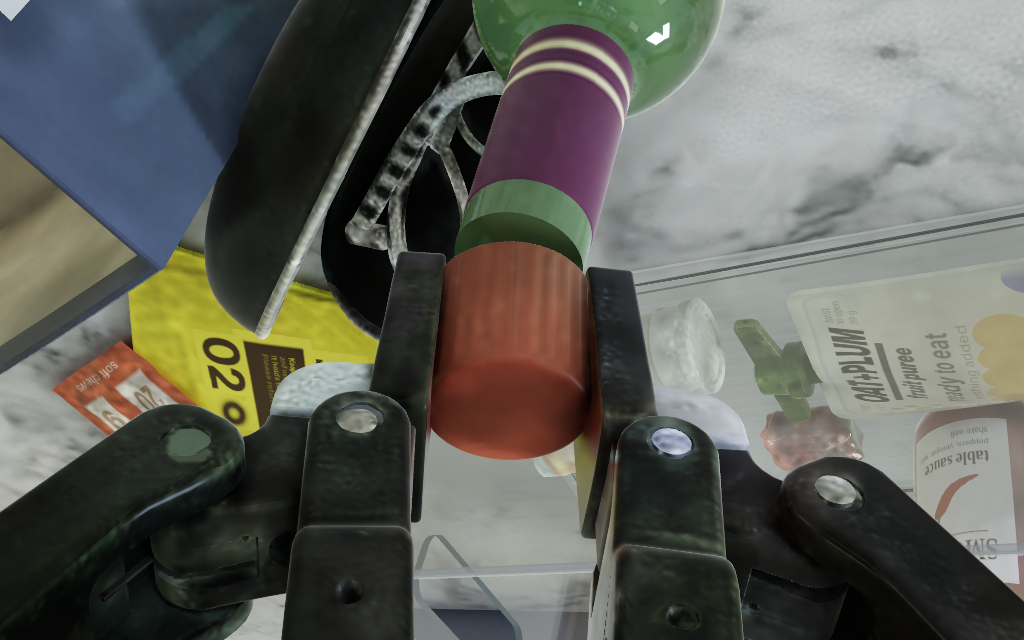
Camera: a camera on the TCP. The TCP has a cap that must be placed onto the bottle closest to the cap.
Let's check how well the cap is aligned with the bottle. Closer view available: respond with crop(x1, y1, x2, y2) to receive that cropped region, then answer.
crop(390, 120, 730, 460)
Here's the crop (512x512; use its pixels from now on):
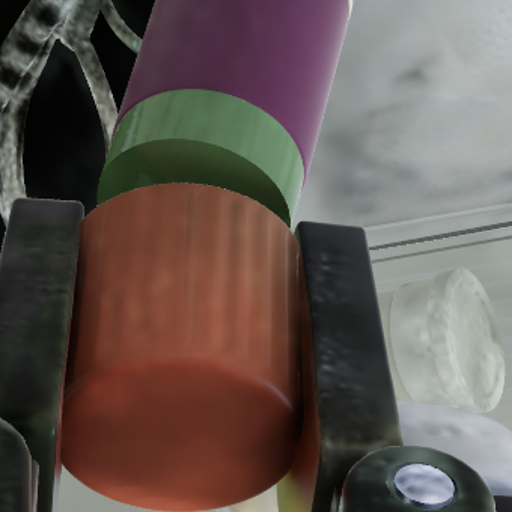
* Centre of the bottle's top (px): (192, 213)
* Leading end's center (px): (183, 268)
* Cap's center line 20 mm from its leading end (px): (176, 427)
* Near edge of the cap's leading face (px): (207, 183)
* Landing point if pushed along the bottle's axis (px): (202, 203)
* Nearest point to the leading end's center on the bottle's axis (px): (173, 277)
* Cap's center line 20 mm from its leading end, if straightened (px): (137, 425)
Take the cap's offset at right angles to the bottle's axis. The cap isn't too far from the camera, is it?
No, it isn't.
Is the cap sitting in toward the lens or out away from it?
in
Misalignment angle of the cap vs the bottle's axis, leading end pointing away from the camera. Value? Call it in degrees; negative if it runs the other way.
3
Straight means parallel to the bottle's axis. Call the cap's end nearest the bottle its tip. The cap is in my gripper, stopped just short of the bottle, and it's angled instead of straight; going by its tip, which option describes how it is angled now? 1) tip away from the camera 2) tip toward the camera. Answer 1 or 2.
1
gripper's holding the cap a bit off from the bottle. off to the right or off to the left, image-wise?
to the right
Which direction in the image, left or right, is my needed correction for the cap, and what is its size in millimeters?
Left, 0.7 mm
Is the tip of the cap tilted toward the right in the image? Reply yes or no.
no
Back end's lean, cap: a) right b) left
a
